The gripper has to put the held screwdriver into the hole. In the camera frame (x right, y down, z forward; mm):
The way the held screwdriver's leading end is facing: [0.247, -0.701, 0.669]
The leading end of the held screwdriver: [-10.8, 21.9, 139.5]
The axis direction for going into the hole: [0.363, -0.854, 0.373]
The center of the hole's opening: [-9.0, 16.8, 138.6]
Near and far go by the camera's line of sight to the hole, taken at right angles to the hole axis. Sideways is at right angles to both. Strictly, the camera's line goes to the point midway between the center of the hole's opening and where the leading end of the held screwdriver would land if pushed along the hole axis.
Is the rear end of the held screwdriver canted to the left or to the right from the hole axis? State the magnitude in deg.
Right, 2°
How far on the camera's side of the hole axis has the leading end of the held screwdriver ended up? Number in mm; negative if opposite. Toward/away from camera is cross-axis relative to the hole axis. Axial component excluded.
-3
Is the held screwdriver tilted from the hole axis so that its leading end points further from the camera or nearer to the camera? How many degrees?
Further, 20°
